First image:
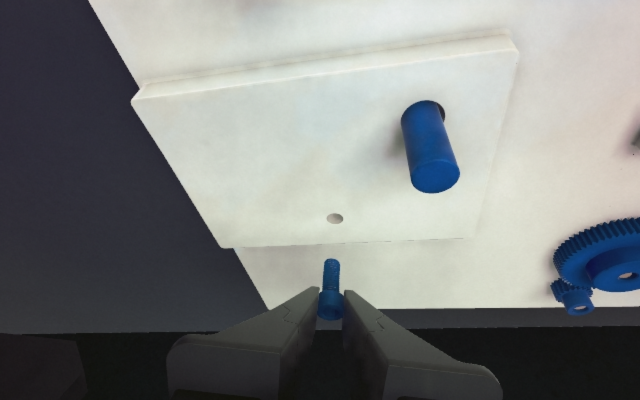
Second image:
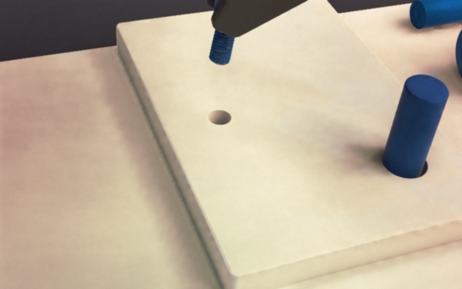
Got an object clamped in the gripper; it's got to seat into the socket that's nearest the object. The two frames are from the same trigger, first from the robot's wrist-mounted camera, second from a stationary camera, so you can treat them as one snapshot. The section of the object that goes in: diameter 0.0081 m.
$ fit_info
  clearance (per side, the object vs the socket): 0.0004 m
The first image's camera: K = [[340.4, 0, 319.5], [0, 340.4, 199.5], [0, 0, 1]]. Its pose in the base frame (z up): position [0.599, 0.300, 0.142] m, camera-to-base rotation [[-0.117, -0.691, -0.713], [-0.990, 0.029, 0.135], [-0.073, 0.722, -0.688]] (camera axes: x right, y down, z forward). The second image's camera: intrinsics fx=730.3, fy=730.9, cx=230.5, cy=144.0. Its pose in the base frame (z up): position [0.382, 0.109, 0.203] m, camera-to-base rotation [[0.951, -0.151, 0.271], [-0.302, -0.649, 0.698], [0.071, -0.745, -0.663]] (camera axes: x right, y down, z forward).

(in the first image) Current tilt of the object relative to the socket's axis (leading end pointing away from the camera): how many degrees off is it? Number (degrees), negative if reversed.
8
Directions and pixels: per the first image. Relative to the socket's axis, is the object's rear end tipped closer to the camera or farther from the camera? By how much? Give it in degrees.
closer, 8°
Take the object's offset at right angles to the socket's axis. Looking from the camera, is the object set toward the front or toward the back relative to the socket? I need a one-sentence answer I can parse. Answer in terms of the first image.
It is set toward the back.
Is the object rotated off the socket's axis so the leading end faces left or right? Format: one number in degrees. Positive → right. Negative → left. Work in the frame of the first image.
-1
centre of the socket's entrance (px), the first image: (334, 219)
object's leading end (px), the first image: (332, 263)
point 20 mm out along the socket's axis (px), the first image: (333, 249)
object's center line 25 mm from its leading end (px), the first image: (330, 307)
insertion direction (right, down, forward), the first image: [0.07, -0.72, 0.69]
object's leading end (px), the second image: (219, 59)
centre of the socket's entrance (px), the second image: (219, 117)
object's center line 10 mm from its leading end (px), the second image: (224, 36)
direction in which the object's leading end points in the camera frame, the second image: [-0.20, 0.74, 0.64]
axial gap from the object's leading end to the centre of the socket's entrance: 27.6 mm
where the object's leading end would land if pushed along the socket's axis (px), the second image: (215, 117)
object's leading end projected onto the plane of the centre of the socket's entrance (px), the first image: (334, 221)
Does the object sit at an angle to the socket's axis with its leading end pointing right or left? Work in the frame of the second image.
left
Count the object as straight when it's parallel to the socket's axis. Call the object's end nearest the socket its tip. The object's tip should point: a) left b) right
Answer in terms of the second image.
b
